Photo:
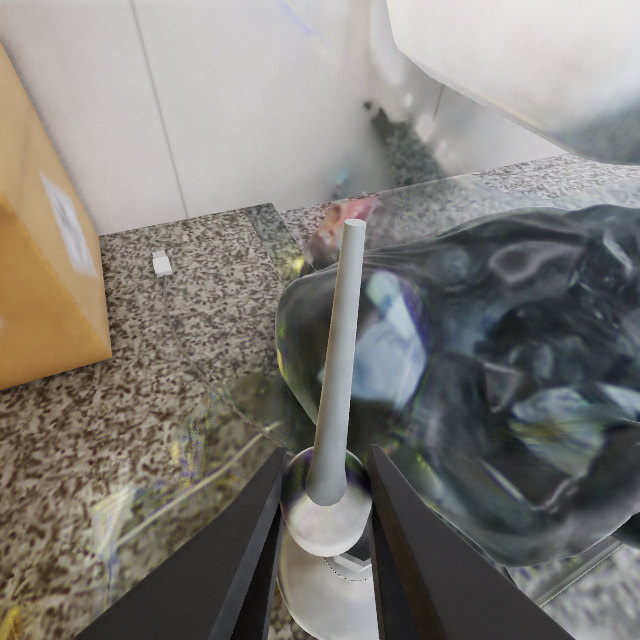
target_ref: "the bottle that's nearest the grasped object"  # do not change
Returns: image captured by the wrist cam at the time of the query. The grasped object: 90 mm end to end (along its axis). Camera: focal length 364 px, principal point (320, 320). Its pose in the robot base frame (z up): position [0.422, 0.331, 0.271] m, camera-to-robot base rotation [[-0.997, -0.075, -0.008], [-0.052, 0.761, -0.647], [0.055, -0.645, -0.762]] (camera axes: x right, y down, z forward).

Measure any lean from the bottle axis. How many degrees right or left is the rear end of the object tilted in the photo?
4° left.

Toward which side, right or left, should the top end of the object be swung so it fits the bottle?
right

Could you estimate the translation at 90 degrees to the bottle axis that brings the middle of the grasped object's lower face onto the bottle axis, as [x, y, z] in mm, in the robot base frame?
[-11.5, 3.9, 0.0]

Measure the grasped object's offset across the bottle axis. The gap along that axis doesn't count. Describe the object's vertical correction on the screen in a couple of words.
Move it down

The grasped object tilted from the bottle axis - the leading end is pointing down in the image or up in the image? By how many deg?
Down, 1°

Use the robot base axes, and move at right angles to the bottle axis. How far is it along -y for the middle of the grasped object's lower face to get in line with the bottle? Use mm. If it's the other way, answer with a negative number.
-3.9

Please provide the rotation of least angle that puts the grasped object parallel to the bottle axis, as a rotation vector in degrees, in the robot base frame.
[-1, -4, 0]

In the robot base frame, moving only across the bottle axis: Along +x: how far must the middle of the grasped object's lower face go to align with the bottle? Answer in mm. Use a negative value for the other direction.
-11.5
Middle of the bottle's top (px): (361, 528)
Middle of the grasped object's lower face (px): (326, 508)
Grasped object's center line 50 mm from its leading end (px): (325, 442)
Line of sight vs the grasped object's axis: 14°
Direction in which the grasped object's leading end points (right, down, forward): [0.01, 0.66, 0.75]

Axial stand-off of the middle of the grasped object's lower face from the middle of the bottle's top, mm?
Unclear from nearly end-on: probably 2 to 16 mm. A look from the side would help.
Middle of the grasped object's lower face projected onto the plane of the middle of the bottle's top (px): (324, 512)
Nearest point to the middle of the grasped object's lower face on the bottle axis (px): (363, 525)
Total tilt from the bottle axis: 4°
